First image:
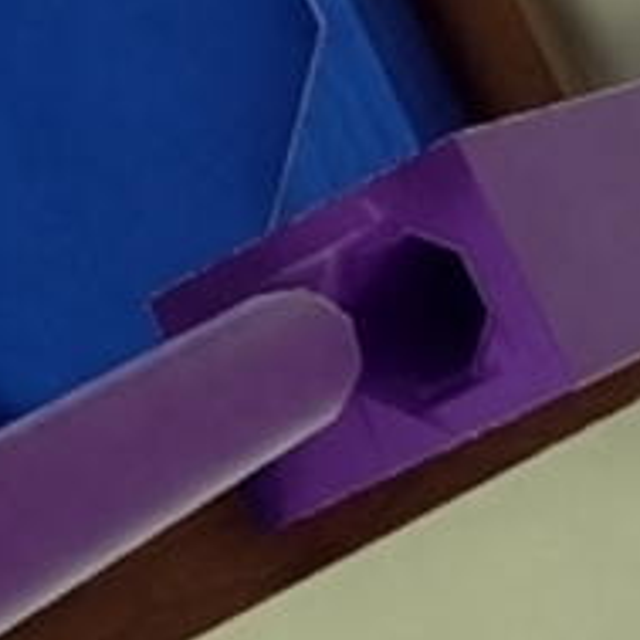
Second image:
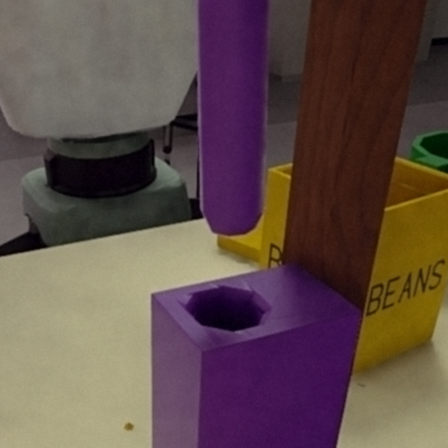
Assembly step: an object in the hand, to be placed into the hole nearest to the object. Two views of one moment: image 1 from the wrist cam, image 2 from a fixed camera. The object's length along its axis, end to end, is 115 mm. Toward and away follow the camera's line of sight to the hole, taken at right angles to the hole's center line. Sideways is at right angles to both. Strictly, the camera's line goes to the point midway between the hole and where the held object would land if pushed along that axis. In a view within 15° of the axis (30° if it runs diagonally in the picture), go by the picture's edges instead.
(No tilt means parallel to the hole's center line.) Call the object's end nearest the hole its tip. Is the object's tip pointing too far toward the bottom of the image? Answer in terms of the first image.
No
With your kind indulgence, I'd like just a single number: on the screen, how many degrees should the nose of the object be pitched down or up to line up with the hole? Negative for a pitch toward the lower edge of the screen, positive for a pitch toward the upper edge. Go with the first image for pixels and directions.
-4°
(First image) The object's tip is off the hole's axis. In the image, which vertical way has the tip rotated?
Up
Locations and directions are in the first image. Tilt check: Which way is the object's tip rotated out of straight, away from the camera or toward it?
The tip is rotated 2° away from the camera.
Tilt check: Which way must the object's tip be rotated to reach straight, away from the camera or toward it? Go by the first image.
The tip must be rotated 2° toward the camera.
